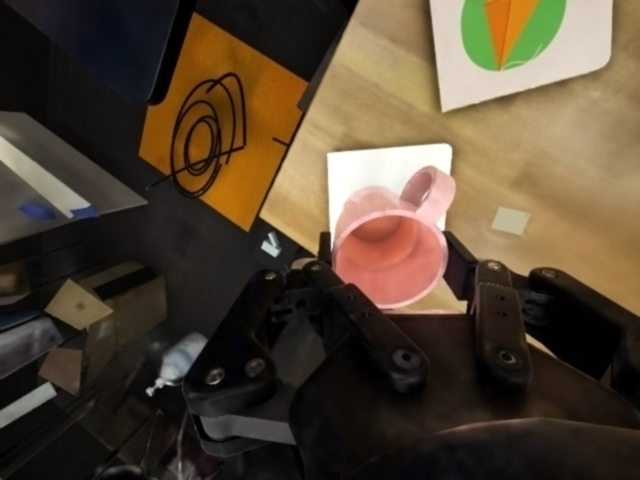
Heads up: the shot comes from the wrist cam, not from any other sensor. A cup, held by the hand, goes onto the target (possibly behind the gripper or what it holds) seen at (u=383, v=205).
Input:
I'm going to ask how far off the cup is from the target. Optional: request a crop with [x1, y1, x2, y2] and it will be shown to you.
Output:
[250, 80, 500, 330]
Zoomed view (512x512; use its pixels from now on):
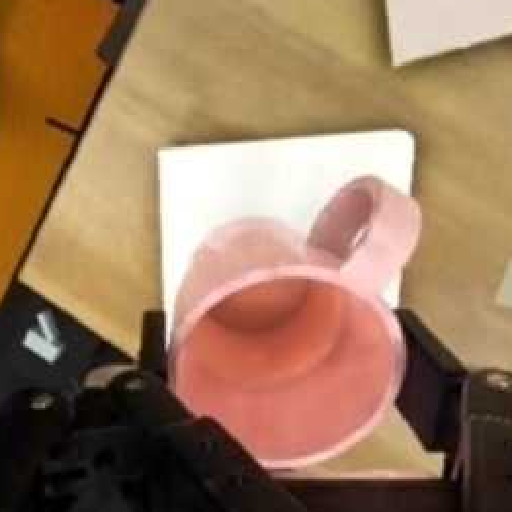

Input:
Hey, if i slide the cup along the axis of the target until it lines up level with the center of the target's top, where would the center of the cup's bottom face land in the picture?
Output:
(263, 259)

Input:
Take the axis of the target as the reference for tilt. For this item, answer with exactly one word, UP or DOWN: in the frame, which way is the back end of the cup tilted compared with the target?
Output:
DOWN

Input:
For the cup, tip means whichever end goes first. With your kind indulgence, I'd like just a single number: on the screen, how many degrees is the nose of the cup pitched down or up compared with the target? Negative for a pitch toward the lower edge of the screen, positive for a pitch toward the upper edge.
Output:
+8°

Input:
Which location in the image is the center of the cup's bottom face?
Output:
(250, 278)

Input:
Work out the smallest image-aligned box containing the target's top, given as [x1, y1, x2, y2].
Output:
[153, 128, 415, 371]

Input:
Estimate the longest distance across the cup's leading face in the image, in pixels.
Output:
133

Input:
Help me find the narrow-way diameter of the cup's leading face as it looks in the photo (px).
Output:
119

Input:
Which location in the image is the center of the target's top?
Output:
(273, 257)

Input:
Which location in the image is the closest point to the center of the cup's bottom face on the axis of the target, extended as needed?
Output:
(262, 276)

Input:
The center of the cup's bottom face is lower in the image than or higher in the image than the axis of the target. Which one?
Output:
Lower

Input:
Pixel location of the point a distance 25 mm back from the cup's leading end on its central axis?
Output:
(260, 309)

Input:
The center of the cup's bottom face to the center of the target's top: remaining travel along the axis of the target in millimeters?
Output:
Unclear when looking along the axis: roughly 22 to 47 mm. A side view would settle it.

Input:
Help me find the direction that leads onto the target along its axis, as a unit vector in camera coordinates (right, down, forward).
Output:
[0.33, -0.32, 0.89]

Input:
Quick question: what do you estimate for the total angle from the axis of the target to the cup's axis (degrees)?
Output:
19
